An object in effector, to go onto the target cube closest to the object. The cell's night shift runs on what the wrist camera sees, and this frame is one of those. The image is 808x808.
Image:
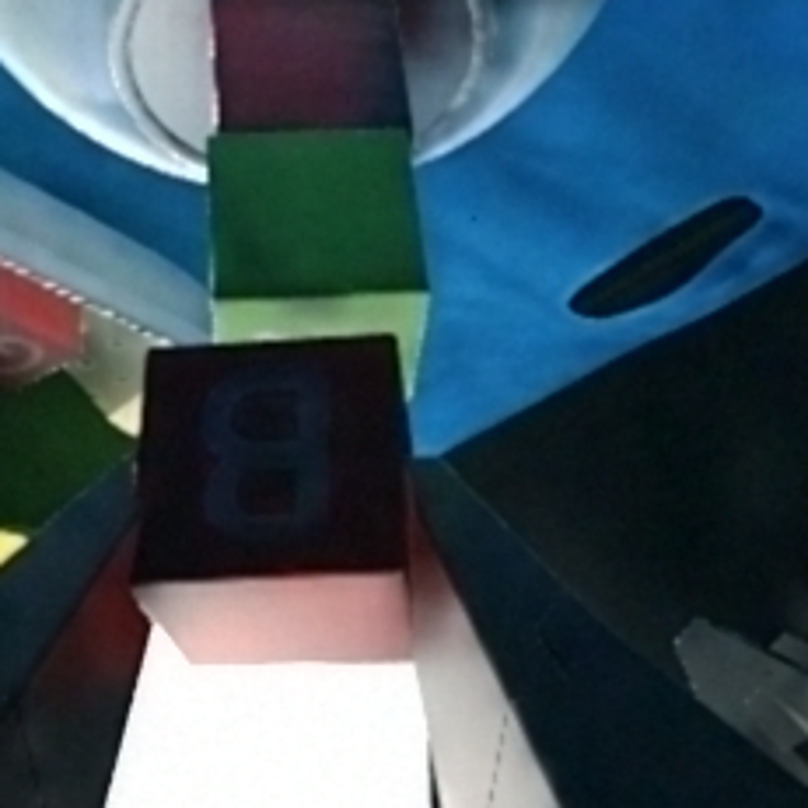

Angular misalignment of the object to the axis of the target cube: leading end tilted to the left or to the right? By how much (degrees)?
right, 5°
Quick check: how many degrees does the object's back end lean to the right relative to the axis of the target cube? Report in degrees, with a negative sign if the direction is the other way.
-5
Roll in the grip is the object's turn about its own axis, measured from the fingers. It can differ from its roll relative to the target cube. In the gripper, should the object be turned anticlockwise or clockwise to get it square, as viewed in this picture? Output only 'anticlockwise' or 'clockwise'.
clockwise
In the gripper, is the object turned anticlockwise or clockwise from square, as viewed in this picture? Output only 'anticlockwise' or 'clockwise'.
anticlockwise
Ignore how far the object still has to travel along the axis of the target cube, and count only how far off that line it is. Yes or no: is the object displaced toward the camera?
Yes
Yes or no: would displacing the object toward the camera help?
No
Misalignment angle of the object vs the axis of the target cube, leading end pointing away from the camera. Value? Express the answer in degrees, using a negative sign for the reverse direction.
+1
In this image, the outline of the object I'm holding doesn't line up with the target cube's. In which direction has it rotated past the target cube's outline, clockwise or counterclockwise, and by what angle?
Counterclockwise, 9°.
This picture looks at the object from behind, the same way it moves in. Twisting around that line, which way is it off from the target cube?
Counterclockwise.
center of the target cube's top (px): (319, 358)
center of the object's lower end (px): (289, 402)
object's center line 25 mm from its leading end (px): (284, 588)
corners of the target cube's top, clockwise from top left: (210, 303), (431, 292), (411, 404), (221, 414)
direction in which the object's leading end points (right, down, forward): [0.00, -0.89, 0.46]
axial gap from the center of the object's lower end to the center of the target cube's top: 16.1 mm
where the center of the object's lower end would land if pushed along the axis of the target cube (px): (281, 296)
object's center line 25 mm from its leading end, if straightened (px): (304, 589)
